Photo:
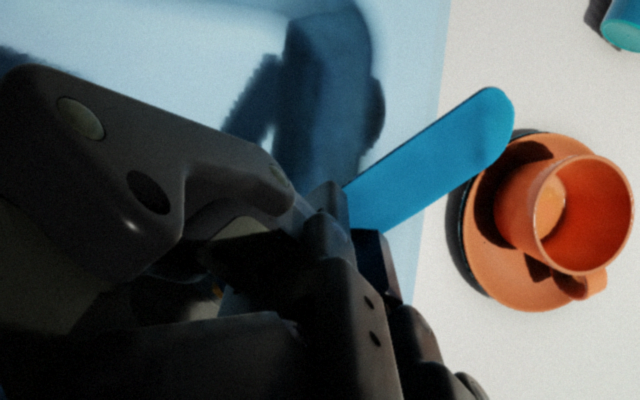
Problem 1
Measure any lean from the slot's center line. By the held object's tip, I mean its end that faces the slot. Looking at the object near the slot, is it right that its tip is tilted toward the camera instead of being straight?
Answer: No
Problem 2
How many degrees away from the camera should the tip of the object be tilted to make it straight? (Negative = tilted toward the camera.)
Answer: -4.2°
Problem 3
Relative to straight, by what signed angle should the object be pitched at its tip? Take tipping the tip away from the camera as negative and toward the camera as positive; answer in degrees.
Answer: +4.2°
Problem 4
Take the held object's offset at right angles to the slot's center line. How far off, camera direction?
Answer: 2.3 mm too close to the camera.
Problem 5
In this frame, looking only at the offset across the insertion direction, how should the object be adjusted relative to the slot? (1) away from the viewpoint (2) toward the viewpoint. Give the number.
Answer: 1
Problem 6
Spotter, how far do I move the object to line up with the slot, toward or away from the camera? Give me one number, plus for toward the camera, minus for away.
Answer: -2.3 mm
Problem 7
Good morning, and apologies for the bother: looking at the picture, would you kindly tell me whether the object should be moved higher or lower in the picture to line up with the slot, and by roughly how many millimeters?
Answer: Lower, by 4.0 mm
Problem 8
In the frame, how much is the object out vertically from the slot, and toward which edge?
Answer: 4.0 mm, toward the top edge
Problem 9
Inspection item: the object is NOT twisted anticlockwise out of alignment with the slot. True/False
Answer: True
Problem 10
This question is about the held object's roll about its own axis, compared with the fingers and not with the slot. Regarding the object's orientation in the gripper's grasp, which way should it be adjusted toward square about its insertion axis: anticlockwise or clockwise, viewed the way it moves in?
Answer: Anticlockwise
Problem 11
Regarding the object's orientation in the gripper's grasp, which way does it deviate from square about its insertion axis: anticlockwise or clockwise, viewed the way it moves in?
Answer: Clockwise
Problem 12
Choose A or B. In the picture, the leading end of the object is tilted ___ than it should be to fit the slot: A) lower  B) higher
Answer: B
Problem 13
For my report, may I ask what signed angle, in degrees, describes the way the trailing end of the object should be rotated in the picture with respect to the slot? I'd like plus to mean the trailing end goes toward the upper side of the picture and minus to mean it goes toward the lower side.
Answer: +5.4°
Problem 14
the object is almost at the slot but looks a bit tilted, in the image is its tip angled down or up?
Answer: its tip is angled up.
